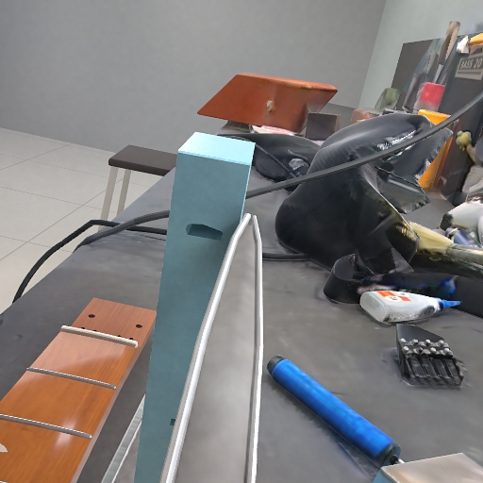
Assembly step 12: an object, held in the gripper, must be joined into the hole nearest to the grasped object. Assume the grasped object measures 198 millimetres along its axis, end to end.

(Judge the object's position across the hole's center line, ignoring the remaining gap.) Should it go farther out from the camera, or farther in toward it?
Farther out from the camera, 6 mm.
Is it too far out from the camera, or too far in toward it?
Too far in toward the camera, 6 mm.
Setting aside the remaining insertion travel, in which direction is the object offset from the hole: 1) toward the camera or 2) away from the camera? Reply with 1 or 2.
1
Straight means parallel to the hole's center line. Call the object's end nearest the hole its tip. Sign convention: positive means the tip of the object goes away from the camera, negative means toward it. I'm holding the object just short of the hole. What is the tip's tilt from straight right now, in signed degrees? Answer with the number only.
-9
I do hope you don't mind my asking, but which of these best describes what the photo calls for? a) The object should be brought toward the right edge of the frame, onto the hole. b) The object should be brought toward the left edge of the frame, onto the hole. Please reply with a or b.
b
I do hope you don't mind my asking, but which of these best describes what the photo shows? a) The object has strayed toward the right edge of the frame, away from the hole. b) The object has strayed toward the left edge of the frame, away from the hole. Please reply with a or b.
a
